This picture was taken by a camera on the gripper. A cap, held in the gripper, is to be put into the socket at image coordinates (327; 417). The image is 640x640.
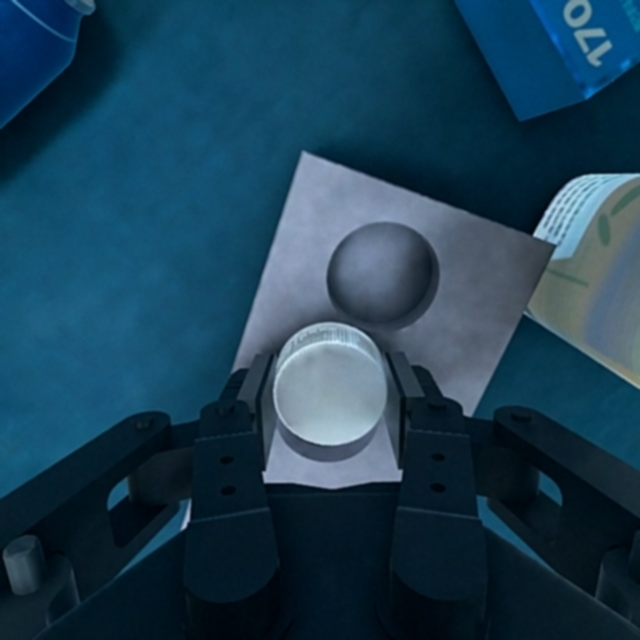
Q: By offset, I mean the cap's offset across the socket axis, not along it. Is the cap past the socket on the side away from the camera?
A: No
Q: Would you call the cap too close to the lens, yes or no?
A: Yes
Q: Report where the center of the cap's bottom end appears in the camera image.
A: [330, 373]
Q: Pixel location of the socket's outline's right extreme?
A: [379, 416]
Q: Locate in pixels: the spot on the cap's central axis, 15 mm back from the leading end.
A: [330, 392]
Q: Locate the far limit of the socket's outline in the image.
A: [329, 462]
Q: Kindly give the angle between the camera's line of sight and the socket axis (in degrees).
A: 28.8 deg
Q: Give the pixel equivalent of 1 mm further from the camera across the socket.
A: 2.5
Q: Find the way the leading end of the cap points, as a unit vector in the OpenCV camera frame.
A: [0.02, -0.28, 0.96]
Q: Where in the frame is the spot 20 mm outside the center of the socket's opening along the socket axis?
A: [328, 448]
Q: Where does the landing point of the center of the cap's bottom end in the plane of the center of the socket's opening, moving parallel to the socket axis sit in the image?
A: [329, 368]
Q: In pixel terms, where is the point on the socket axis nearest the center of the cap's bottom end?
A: [327, 424]
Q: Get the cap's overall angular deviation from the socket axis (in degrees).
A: 1.2 deg
